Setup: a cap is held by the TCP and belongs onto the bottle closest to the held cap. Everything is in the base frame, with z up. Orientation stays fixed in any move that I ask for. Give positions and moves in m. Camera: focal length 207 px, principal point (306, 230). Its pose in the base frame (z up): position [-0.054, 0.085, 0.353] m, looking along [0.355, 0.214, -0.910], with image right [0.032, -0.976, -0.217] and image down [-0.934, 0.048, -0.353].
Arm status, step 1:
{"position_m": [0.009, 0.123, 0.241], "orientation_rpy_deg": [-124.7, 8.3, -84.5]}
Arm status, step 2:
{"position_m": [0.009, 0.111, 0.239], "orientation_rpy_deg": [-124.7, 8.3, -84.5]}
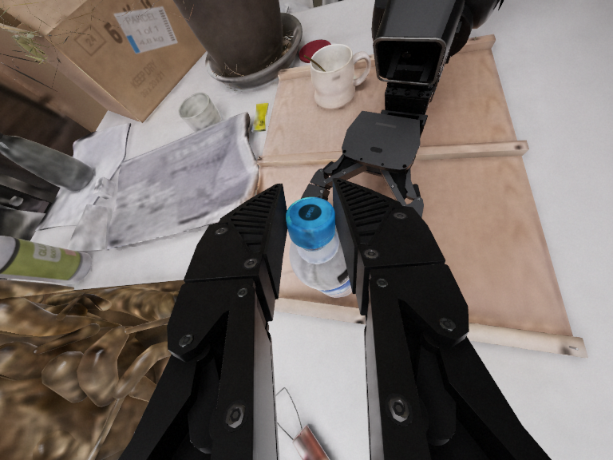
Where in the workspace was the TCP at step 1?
[0.009, 0.123, 0.241]
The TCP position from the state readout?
[0.009, 0.111, 0.239]
